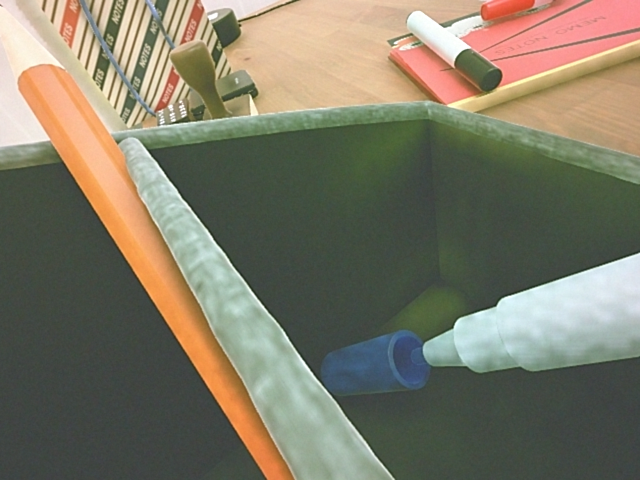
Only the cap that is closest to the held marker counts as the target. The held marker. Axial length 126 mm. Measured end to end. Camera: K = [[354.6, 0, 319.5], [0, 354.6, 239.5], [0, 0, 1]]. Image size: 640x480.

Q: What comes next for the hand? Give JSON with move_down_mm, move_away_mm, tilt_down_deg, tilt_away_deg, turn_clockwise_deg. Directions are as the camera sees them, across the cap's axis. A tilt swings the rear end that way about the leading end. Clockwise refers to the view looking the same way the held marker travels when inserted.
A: {"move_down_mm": 0.1, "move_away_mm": 0.4, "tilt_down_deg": 1, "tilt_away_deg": 0, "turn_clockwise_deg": 0}
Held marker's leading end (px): [414, 357]
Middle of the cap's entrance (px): [410, 358]
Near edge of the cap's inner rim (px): [393, 361]
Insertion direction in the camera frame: [-0.52, 0.39, 0.76]
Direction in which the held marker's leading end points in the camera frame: [-0.52, 0.41, 0.75]
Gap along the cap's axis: 1.9 mm
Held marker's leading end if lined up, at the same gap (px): [415, 357]
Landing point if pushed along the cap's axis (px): [409, 358]
